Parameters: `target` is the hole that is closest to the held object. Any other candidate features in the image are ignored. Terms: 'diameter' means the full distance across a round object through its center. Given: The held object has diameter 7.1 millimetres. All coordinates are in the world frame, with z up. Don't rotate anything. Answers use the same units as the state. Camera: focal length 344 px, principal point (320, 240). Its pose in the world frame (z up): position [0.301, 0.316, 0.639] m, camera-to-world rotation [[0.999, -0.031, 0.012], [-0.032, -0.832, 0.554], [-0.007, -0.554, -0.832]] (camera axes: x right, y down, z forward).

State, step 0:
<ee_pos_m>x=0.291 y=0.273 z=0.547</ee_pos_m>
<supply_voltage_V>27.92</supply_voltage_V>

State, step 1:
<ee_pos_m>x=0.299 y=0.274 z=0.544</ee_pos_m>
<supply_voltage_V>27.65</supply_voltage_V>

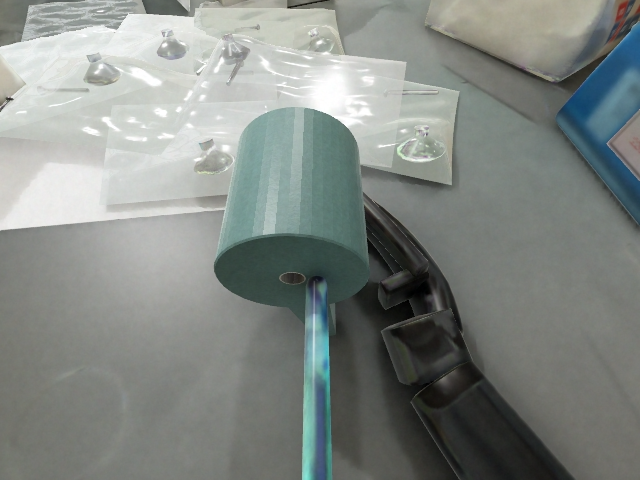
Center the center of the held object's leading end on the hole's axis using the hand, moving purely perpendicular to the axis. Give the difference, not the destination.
x=-0.008 y=0.000 z=0.000
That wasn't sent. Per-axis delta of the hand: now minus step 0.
x=0.008 y=0.001 z=-0.003
